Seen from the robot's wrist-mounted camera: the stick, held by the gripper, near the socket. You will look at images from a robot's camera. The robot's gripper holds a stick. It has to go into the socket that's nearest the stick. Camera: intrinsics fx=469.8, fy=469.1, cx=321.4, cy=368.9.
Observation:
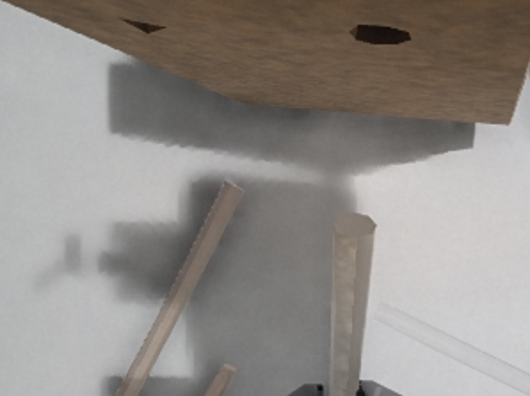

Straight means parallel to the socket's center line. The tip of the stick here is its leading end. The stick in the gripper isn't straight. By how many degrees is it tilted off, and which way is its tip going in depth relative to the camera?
29°, tip toward the camera

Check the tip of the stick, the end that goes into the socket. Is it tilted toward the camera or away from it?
Toward the camera

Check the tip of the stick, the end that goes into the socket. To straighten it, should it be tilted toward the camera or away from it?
Away from it

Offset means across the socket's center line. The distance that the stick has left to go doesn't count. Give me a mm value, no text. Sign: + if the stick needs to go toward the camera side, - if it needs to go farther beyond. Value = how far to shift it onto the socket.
2

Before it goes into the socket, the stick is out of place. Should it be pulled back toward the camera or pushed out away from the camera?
Pulled back

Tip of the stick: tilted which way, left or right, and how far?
3° to the left

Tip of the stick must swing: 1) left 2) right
2

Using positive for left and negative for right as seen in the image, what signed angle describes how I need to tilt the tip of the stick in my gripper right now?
-3°
